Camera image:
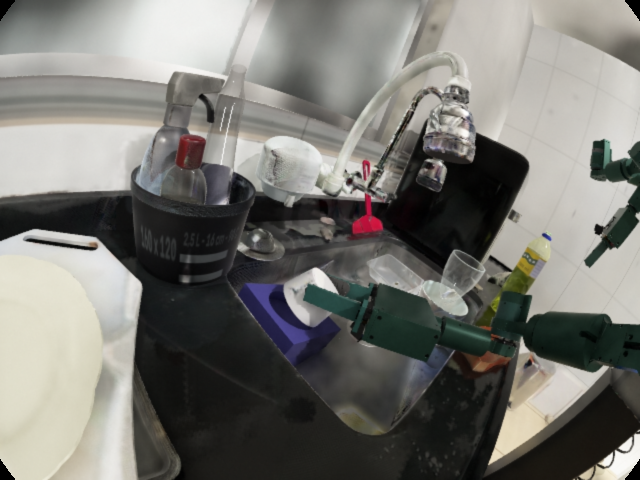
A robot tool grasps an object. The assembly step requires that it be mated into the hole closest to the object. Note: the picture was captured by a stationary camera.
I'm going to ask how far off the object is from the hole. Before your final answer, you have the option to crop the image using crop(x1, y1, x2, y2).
crop(240, 250, 340, 350)
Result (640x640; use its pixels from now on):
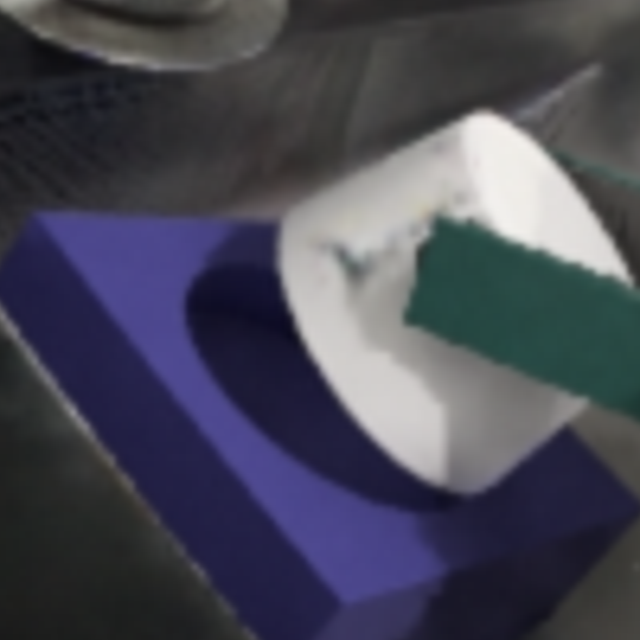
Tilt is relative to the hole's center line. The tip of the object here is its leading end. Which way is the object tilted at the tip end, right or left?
Left
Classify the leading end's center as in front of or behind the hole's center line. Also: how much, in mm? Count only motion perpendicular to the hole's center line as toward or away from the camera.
Can't tell exactly from this view: probably between 7.0 mm in front and 8.0 mm behind. A closer look or another angle would help.
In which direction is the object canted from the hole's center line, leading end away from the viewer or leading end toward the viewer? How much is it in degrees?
1° away
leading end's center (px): (393, 345)
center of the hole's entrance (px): (335, 383)
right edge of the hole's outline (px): (474, 491)
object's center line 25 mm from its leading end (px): (474, 291)
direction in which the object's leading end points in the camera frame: [-0.78, 0.58, 0.22]
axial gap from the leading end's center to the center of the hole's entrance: 16.2 mm
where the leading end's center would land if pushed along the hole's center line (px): (355, 392)
